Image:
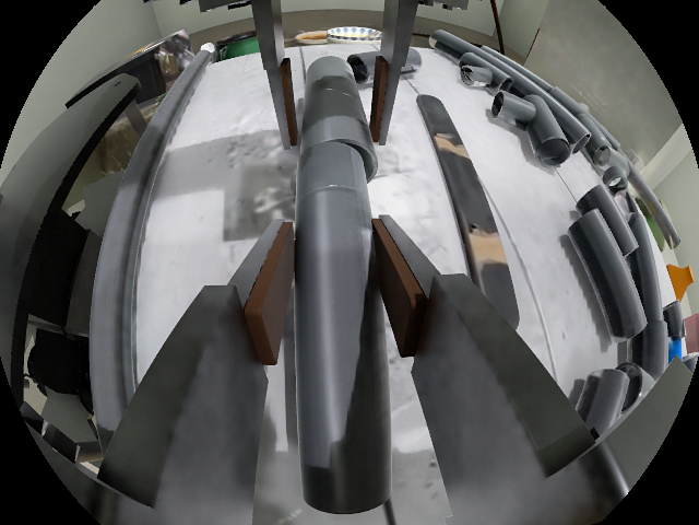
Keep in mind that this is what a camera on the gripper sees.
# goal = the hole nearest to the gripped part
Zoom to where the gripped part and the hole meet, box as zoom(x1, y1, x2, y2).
zoom(100, 100, 500, 500)
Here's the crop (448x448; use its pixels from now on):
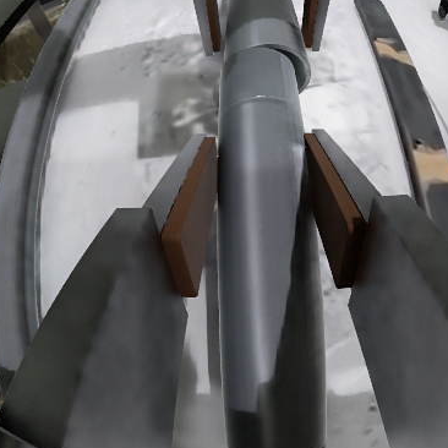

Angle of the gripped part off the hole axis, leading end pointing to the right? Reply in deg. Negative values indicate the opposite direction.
2

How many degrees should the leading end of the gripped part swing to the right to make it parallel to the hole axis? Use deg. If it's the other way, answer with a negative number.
-2

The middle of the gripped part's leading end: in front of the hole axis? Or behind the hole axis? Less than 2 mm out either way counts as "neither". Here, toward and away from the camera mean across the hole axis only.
in front

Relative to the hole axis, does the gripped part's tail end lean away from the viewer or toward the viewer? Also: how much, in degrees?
1° away

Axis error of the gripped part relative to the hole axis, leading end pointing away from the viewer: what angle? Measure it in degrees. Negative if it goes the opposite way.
-1

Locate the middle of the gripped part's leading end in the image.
(257, 74)

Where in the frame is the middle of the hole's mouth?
(267, 77)

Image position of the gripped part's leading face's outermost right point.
(294, 72)

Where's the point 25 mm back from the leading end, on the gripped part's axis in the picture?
(259, 131)

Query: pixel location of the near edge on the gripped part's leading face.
(254, 47)

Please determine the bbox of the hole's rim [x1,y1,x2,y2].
[228, 47, 306, 101]

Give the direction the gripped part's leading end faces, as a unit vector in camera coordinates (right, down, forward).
[-0.06, -0.92, 0.38]

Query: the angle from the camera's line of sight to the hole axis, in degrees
45

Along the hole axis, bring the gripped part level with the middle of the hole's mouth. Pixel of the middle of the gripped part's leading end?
(257, 72)

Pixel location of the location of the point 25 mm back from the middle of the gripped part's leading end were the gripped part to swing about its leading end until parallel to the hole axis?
(261, 130)

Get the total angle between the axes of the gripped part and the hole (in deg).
2
